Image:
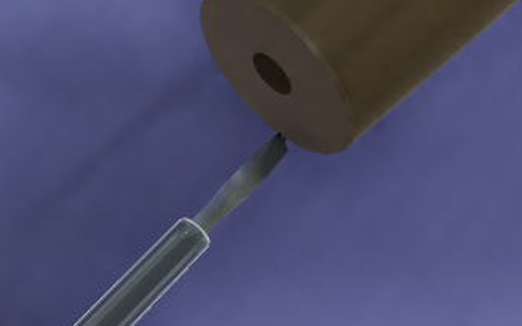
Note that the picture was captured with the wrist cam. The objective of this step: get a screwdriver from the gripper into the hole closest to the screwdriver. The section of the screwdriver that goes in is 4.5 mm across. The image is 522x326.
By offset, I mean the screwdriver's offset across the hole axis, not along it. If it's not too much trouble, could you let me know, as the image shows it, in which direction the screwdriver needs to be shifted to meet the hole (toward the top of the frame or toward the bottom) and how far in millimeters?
Toward the top of the frame, 6.5 mm
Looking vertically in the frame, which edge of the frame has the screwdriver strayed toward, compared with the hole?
The bottom edge
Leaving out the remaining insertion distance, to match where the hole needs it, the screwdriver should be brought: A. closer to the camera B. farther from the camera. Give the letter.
A
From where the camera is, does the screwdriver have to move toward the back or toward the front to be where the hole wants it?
front
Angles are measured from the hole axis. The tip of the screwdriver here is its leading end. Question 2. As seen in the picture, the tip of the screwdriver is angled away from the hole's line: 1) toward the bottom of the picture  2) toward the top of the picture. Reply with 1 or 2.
2
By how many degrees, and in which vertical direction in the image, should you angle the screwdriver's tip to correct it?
5° down
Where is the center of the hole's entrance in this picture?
[271, 73]
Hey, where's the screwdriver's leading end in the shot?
[283, 141]
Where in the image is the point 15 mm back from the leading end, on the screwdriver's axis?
[192, 234]
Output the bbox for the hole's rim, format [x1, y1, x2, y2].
[253, 52, 291, 94]
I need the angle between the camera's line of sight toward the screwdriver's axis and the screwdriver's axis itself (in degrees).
68
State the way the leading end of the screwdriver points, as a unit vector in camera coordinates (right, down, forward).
[0.71, -0.69, 0.16]
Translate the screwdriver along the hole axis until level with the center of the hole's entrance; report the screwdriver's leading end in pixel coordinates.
[301, 126]
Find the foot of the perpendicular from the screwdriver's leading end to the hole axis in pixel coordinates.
[253, 88]
